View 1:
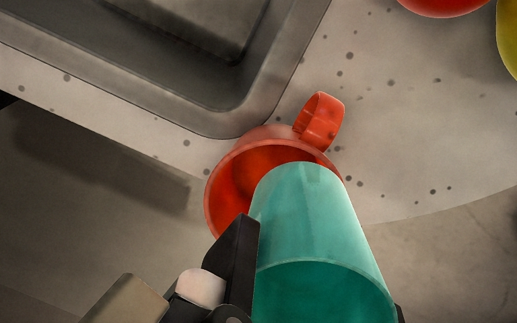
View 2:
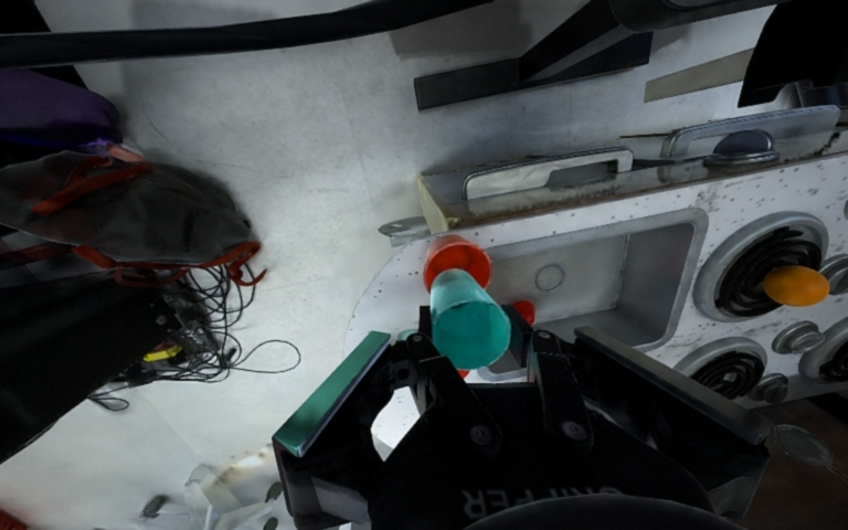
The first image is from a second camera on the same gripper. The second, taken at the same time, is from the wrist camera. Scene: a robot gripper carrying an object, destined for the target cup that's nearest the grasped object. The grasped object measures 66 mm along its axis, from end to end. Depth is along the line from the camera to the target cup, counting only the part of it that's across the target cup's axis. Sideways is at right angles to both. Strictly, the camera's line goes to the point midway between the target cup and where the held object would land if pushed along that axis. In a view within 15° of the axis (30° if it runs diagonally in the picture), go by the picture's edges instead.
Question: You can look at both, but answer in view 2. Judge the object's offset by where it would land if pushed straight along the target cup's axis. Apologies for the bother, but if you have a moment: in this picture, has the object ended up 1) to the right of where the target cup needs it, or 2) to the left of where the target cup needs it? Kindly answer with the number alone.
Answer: 2
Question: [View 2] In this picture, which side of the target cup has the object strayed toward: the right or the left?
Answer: It has strayed toward the left.
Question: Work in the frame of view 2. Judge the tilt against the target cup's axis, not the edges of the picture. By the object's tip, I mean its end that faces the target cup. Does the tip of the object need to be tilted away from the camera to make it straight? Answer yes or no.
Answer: no
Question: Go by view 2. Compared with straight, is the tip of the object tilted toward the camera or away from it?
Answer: The tip is tilted 5° away from the camera.
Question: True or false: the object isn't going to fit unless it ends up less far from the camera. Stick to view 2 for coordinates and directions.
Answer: True
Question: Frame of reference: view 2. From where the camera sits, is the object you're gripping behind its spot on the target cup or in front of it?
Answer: Behind
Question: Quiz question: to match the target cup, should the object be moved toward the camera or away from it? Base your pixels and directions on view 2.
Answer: Toward it
